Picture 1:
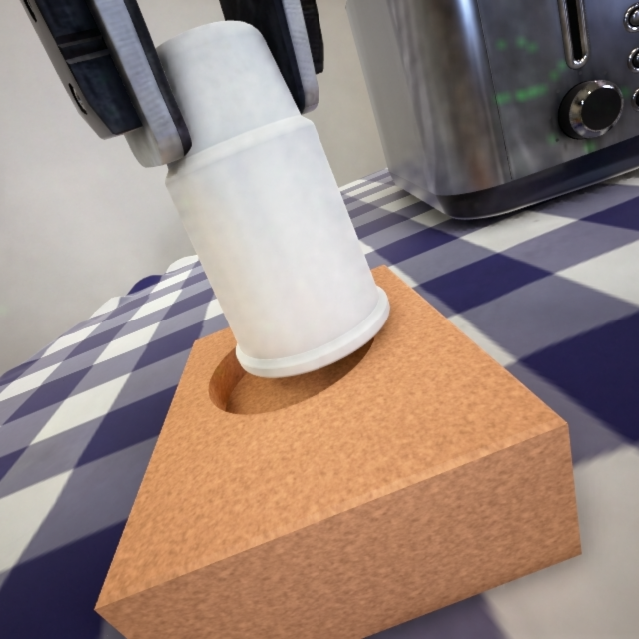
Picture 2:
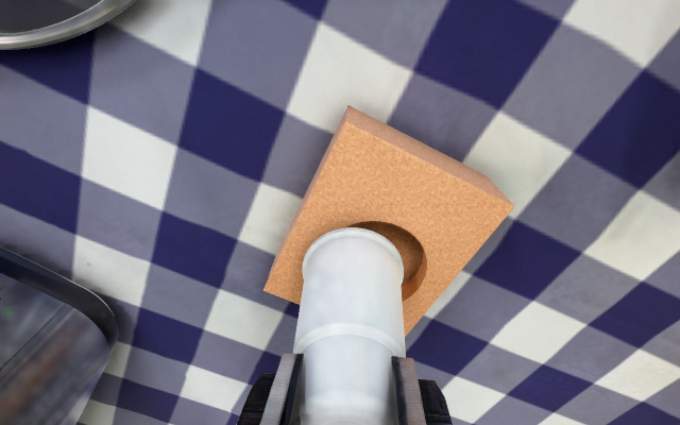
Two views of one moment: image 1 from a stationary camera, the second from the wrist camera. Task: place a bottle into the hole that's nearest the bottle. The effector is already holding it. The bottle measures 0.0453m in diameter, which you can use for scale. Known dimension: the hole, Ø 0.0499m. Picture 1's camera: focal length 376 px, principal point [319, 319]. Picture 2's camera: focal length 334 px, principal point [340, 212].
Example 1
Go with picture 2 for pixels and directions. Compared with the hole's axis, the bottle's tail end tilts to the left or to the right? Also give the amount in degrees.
1 deg left

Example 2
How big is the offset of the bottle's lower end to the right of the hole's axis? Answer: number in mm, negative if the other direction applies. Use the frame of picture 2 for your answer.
-9

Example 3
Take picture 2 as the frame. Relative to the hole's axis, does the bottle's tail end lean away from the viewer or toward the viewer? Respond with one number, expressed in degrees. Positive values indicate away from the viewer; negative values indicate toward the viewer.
0
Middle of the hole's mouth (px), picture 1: [290, 350]
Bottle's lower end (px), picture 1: [313, 329]
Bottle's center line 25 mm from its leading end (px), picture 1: [279, 248]
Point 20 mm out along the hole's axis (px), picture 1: [261, 288]
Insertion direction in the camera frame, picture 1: [0.35, 0.84, 0.41]
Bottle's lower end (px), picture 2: [352, 269]
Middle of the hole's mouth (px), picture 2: [372, 268]
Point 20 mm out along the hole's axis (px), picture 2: [373, 298]
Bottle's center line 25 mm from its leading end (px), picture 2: [351, 309]
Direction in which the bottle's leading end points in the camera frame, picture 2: [0.06, -0.48, 0.88]
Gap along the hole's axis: 2 mm
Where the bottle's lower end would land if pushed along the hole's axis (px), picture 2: [352, 266]
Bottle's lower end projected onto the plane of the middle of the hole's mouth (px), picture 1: [315, 334]
